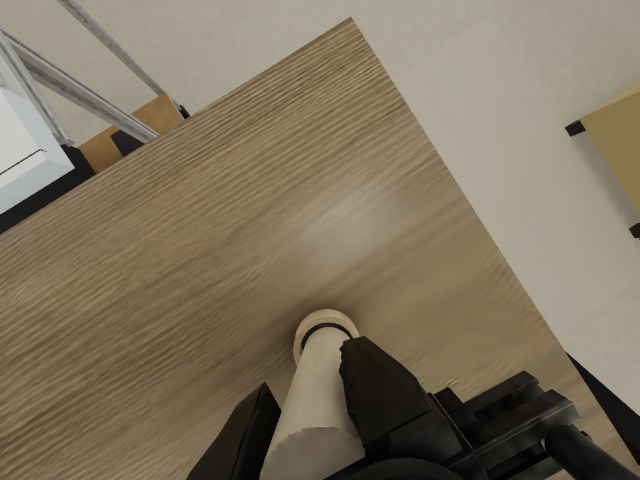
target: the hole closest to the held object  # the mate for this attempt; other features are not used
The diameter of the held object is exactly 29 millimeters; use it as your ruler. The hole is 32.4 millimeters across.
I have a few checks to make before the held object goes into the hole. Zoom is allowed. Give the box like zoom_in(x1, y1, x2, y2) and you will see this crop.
zoom_in(240, 240, 480, 480)
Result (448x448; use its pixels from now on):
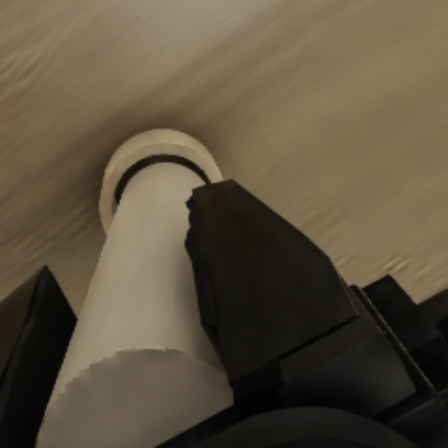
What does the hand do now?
Tilt the held object's back end 4° right and 7° away from the camera, pivoting on its leading end. Then guide it straight in.
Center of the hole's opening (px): (164, 206)
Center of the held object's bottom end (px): (166, 210)
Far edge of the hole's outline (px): (171, 257)
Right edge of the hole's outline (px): (215, 198)
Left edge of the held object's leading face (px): (120, 216)
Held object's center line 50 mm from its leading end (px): (162, 297)
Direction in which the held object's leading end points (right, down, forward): [0.05, 0.10, 0.99]
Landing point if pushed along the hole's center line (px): (165, 205)
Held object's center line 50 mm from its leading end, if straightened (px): (182, 324)
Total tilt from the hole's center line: 8°
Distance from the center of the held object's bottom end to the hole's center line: 0.5 mm
